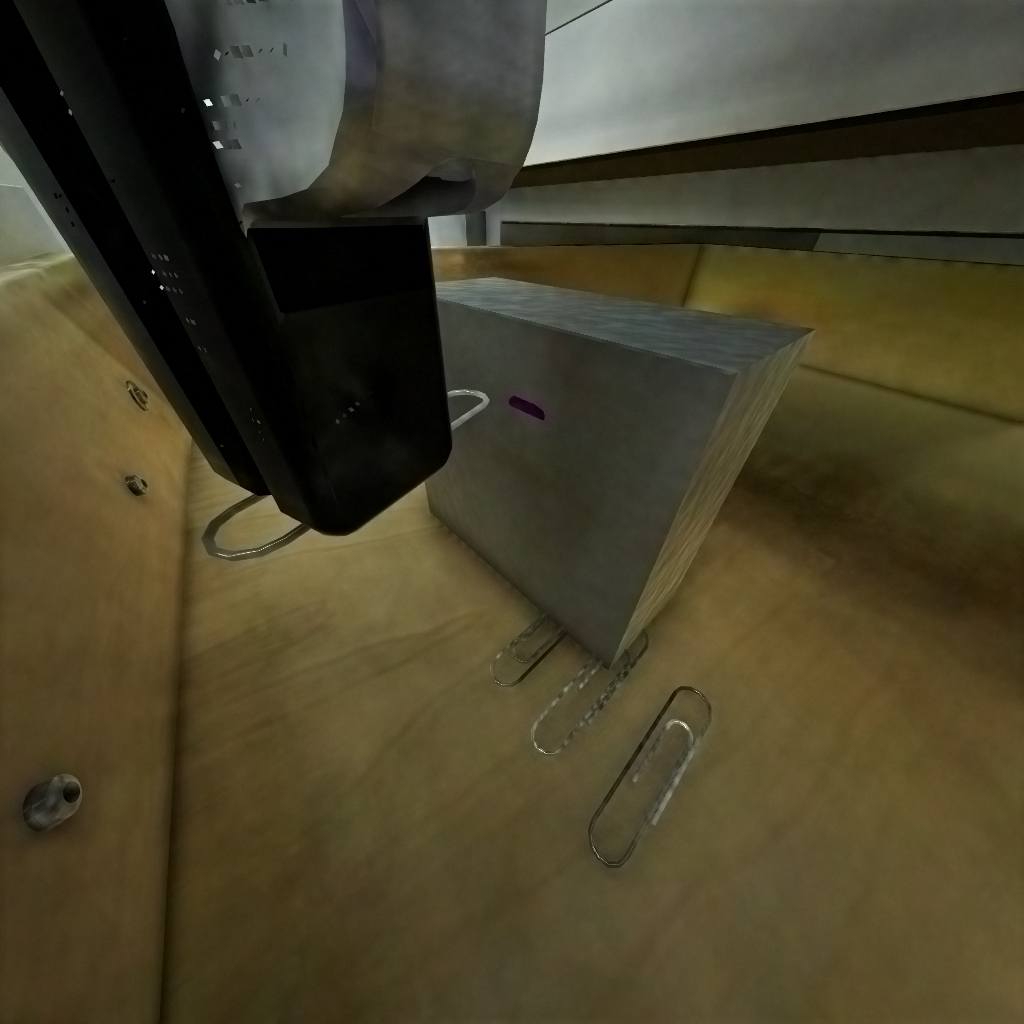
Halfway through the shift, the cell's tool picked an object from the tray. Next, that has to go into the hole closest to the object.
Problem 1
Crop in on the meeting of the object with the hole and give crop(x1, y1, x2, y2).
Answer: crop(390, 220, 600, 430)
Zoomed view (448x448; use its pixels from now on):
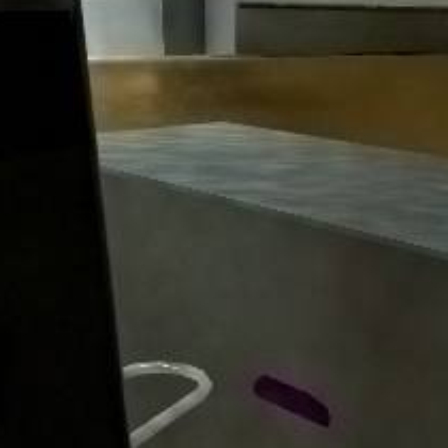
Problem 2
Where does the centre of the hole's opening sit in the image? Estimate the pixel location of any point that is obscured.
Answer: (290, 398)
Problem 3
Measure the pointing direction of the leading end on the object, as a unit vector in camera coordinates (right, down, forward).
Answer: [0.50, -0.57, 0.66]
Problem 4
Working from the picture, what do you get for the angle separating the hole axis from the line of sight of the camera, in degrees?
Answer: 49
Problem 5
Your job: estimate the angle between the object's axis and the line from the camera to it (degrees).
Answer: 41
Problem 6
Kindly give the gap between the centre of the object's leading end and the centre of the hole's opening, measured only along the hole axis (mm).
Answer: 14
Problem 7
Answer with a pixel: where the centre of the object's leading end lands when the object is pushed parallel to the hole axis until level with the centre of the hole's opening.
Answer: (299, 332)
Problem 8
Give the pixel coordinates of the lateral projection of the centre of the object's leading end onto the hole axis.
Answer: (184, 438)
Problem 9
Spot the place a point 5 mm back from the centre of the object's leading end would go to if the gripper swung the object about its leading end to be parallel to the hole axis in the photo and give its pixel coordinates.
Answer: (141, 381)
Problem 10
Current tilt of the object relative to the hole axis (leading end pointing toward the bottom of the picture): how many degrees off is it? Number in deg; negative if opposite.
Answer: -9
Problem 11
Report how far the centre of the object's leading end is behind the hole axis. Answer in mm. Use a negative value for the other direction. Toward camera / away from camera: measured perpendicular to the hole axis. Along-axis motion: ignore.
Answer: -4
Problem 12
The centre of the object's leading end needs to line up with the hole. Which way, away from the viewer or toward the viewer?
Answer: away
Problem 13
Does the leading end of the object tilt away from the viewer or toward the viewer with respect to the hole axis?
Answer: away
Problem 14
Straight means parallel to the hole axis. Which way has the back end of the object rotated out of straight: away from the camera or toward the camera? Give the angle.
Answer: Toward the camera, 15°
